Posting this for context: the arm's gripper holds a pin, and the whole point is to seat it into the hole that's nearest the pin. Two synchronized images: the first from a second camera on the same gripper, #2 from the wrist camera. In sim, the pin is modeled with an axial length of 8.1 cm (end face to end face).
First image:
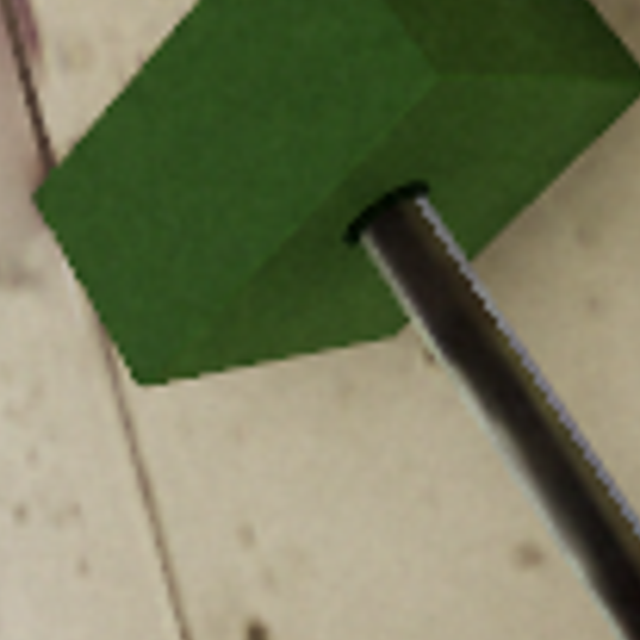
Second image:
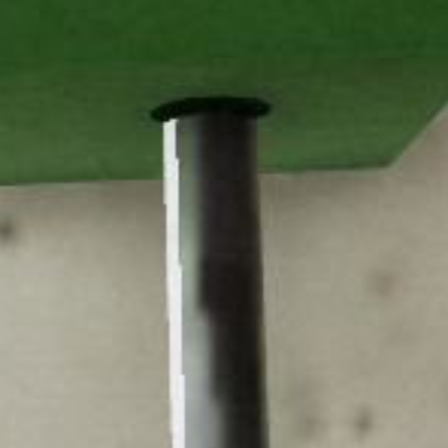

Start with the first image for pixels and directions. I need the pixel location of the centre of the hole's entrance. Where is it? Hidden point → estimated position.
(386, 214)

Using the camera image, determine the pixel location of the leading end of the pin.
(394, 221)

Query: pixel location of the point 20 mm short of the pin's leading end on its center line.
(489, 366)

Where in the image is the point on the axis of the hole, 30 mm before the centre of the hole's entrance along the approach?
(534, 433)

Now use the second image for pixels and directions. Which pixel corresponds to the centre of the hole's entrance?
(210, 112)

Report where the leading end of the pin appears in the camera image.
(210, 124)

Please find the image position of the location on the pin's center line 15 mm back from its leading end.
(215, 281)

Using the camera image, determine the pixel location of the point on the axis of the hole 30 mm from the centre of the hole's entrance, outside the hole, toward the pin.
(226, 432)

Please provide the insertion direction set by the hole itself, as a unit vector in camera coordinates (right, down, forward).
[-0.05, -0.99, 0.13]

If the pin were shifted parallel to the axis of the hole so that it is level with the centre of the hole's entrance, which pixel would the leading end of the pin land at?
(210, 113)

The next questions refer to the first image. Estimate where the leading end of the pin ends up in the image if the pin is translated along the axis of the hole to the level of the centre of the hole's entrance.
(389, 214)

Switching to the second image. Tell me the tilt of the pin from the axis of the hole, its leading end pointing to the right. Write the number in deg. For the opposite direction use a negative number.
1
